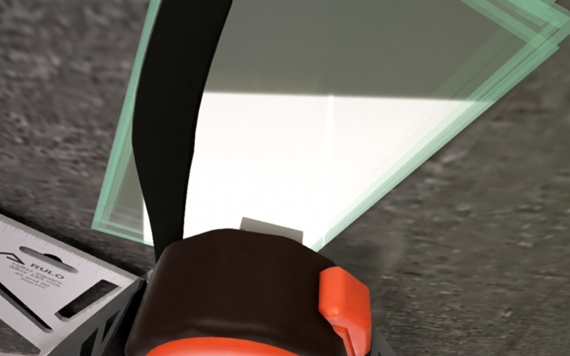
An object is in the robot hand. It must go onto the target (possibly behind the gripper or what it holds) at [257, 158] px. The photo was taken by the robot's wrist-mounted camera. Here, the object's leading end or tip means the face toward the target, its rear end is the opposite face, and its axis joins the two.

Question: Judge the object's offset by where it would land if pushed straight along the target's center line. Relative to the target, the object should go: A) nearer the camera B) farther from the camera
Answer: B
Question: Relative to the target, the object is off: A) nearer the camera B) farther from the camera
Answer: A
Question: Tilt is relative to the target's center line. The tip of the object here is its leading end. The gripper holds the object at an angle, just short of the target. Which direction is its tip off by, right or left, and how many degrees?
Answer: Right, 2 degrees
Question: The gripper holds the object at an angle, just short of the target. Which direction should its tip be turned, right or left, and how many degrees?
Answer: Left, 2 degrees
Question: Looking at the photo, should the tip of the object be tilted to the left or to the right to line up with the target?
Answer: To the left.
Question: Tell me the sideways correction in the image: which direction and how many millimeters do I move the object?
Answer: Right, 9 mm
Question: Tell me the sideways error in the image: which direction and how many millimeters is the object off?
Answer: Left, 9 mm
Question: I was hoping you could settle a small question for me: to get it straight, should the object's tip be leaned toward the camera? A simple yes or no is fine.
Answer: Yes
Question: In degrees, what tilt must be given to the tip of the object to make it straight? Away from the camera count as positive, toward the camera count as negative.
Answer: -7°
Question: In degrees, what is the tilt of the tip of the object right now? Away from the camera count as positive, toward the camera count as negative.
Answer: +7°
